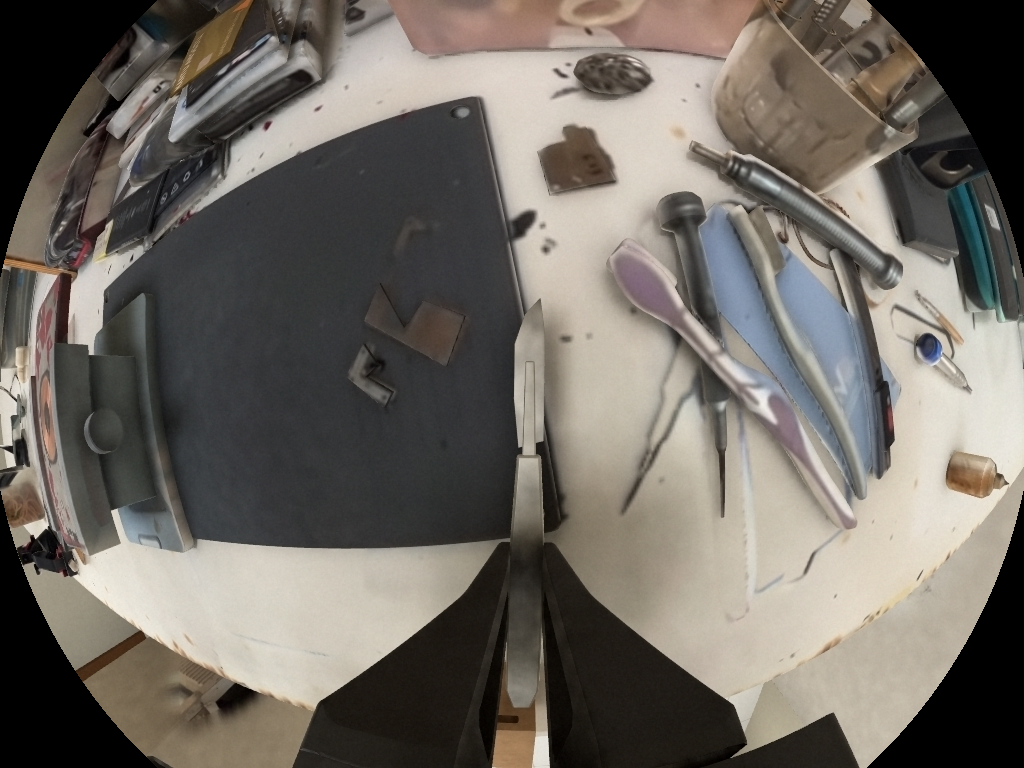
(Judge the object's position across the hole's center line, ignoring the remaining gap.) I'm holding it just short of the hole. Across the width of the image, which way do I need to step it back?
To the left.
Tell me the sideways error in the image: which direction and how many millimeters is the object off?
Right, 7 mm
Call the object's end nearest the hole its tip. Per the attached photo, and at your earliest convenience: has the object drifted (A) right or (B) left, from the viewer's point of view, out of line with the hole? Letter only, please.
A
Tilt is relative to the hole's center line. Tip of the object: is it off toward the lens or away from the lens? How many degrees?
Toward the lens, 4°
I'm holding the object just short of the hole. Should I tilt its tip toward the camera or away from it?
Away from the camera.
